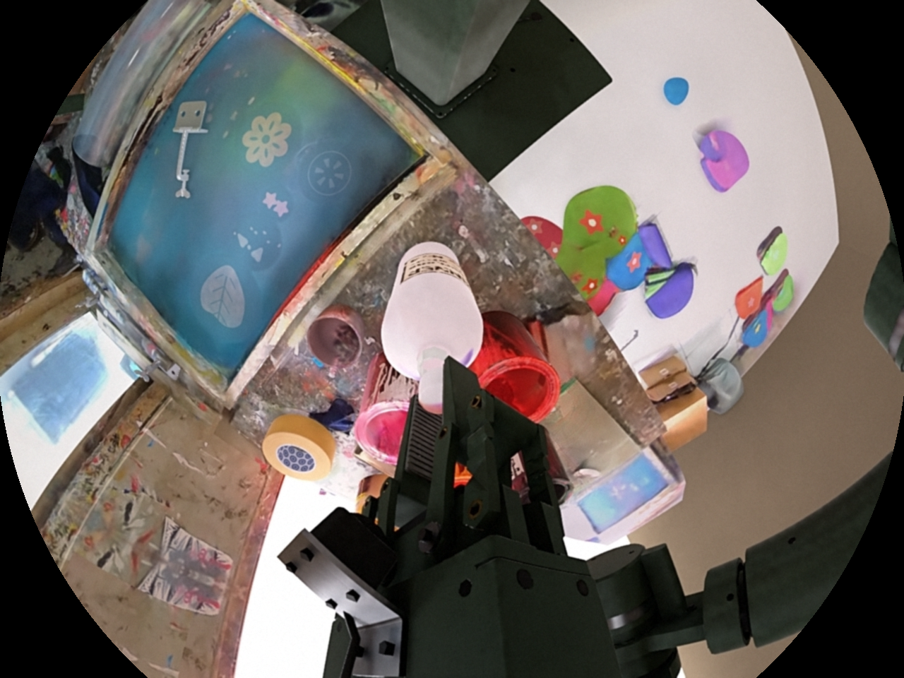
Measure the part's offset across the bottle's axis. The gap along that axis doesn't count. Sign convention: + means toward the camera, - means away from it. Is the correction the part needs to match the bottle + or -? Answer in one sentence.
The correction is +.

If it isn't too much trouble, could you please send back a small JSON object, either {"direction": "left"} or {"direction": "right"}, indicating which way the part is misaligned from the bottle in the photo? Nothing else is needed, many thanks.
{"direction": "right"}

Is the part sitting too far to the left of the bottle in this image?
No
